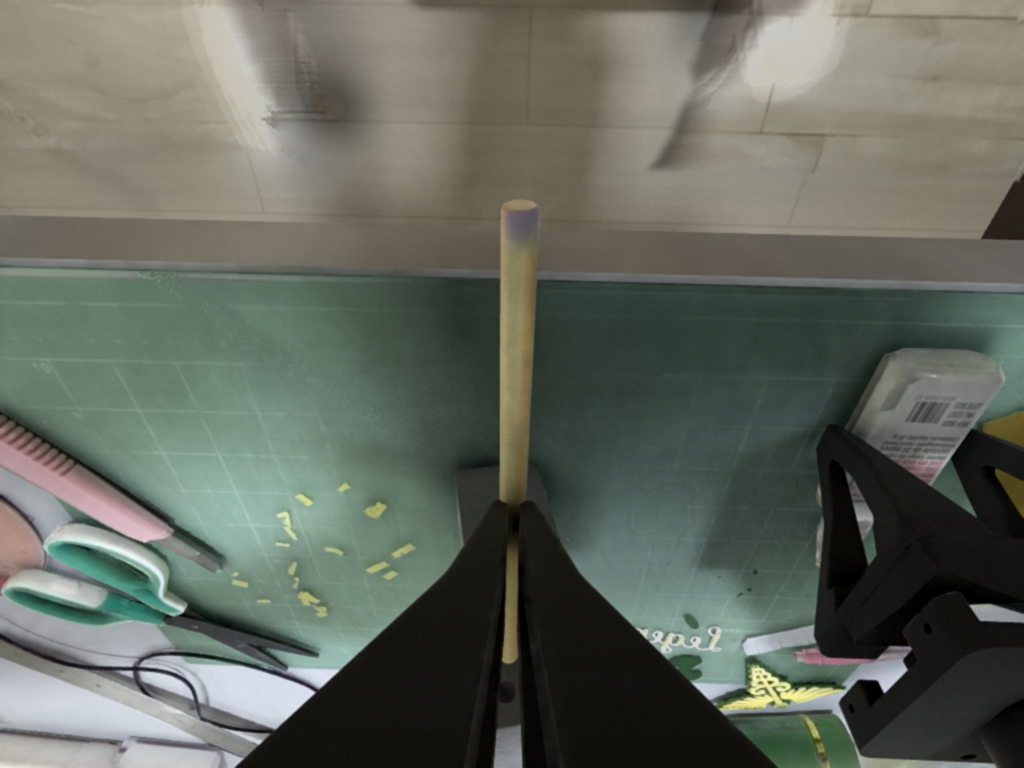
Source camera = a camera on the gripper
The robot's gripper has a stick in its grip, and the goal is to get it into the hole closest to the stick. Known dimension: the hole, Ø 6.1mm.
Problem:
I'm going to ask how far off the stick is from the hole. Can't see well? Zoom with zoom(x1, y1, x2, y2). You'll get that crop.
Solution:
zoom(450, 580, 580, 710)
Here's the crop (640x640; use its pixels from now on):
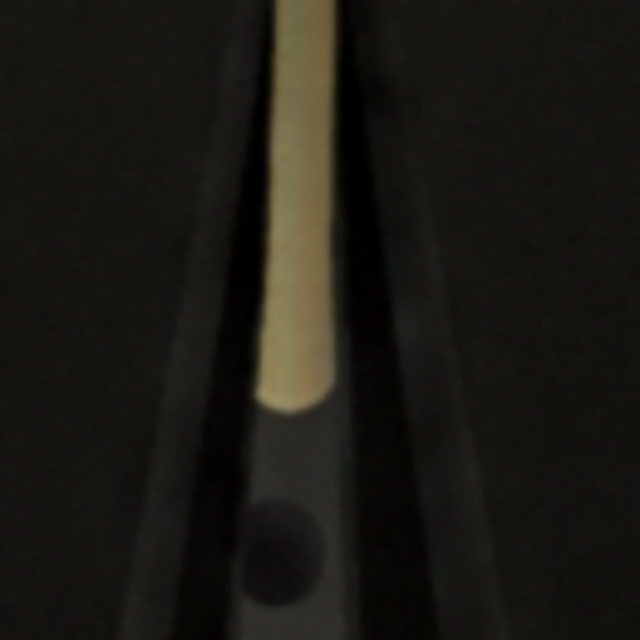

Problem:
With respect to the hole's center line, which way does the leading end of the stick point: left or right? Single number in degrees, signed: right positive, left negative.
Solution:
0

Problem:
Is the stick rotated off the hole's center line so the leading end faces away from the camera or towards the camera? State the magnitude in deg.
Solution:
0°

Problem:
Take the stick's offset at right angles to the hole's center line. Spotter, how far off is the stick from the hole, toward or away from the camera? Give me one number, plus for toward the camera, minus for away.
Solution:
-2 mm
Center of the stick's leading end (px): [289, 367]
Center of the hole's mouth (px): [276, 552]
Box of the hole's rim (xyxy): [225, 498, 327, 607]
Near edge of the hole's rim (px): [275, 607]
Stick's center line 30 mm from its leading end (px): [296, 77]
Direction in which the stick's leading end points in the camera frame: [-0.02, 0.79, 0.61]
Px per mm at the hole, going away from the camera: 17.6
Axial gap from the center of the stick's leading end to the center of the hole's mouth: 20 mm
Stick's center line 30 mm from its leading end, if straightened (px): [294, 81]
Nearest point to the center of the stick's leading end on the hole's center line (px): [278, 401]
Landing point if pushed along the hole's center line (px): [286, 519]
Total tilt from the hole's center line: 0°
